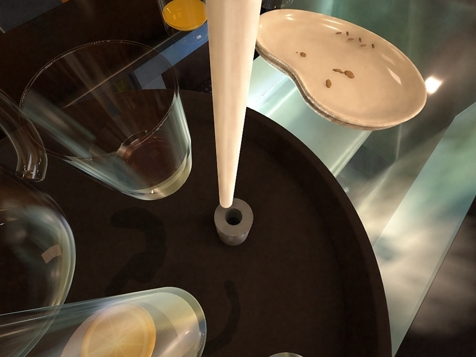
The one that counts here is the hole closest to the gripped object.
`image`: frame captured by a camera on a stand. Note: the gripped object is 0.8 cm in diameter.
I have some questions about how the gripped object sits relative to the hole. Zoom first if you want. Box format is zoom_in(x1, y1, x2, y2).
zoom_in(170, 160, 270, 260)
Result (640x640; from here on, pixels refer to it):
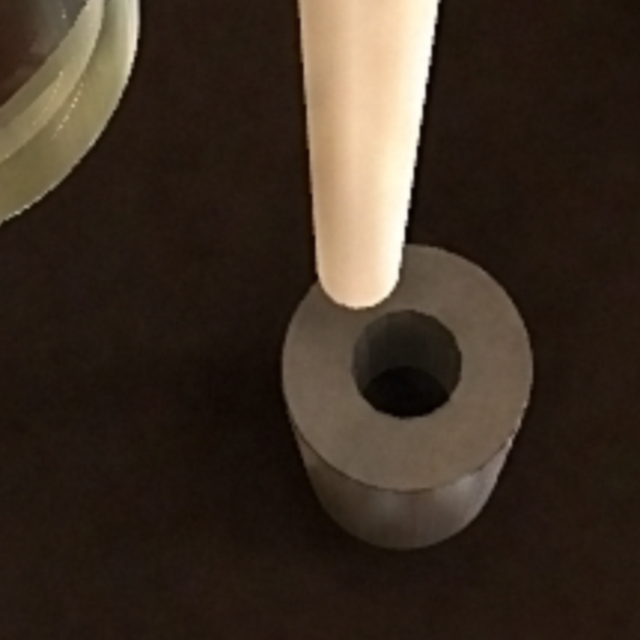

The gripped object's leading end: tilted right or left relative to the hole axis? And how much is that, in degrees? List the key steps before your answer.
Leading end at (358, 268)
50 mm back along its center line: (365, 78)
If it were straight, that would be at (341, 45)
The difference has a component of 24.9 px right
At about 15.26 px/mm, that's 24.9 / 15.26 = 1.6 mm
Its top leans asin(1.6 / 50) = 2° that way, so its leading end points left
Answer: Left, 2°

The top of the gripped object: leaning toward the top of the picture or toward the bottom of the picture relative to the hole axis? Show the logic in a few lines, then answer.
Leading end at (358, 268)
50 mm back along its center line: (365, 78)
If it were straight, that would be at (341, 45)
The difference has a component of 32.0 px toward the bottom of the picture
At about 13.82 px/mm, that's 32.0 / 13.82 = 2.3 mm
Its top leans asin(2.3 / 50) = 3° that way, so its leading end points toward the top of the picture
Answer: Down

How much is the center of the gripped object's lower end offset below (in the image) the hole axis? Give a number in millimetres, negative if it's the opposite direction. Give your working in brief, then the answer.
Leading end at (358, 268), hole at (406, 363)
Gap along the axis ≈ 6.9 mm
Pushed straight in, it lands at (359, 287)
Its miss has a component of 75.2 px toward the top of the picture
Scale that way ≈ 9.66 px/mm
Offset = 75.2 / 9.66 = 7.8 mm
Answer: -7.8
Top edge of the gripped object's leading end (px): (359, 228)
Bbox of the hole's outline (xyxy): [351, 309, 461, 419]
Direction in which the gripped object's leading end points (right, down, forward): [-0.06, 0.34, 0.94]
